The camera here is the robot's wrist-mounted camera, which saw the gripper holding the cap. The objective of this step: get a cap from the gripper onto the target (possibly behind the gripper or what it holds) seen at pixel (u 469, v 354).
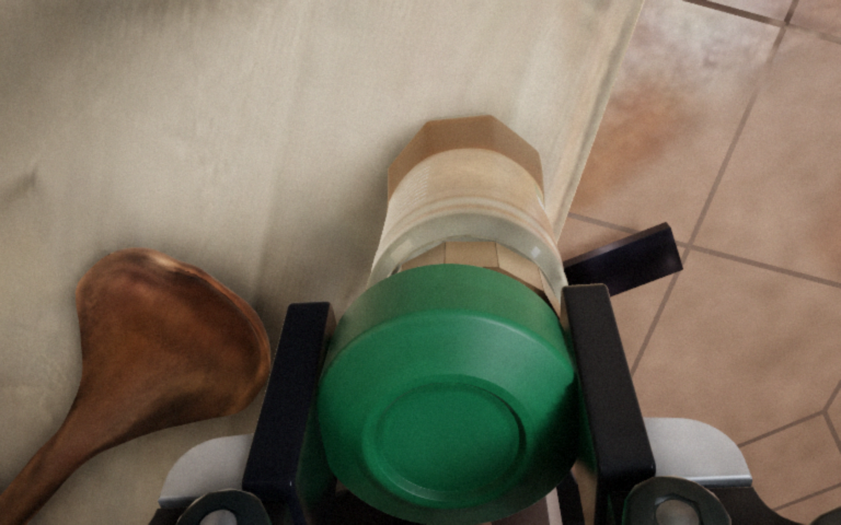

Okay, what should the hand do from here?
Swing the cap's back end 4 degrees toward the viewer, pivoting on its leading end. Shift the cap 3.7 mm to the right and 1.8 mm away from the viewer. Then guide it straight on.
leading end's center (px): [448, 369]
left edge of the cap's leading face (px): [328, 370]
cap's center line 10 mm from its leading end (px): [448, 407]
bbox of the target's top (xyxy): [373, 266, 567, 433]
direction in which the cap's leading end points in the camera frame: [0.03, -0.46, 0.89]
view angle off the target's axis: 31 degrees
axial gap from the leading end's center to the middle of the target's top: 8.0 mm
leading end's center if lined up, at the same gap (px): [470, 378]
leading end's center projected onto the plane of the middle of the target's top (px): [449, 345]
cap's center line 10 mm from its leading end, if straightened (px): [448, 403]
